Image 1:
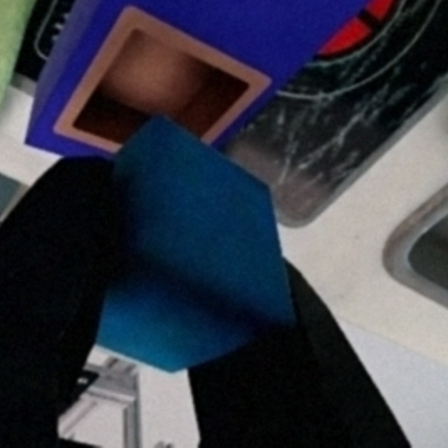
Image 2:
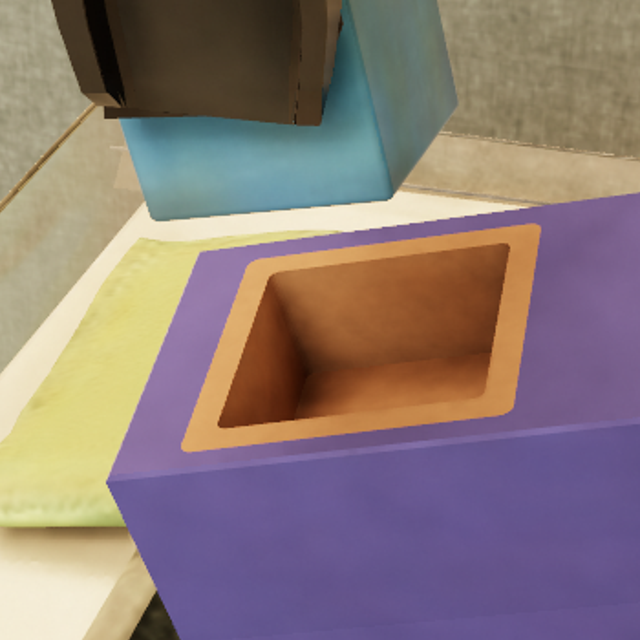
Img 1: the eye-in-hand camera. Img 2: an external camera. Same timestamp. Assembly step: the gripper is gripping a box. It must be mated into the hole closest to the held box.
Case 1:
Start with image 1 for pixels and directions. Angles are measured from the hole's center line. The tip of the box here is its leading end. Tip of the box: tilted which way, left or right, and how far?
7.5° to the right
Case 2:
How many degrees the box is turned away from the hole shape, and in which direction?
6.2° clockwise
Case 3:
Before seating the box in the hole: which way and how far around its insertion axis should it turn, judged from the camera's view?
counterclockwise 6.2°
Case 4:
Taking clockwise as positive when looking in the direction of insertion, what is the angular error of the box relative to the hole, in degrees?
6.2°
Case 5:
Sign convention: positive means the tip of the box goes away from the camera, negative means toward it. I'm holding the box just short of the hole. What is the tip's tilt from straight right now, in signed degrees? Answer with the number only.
6.2
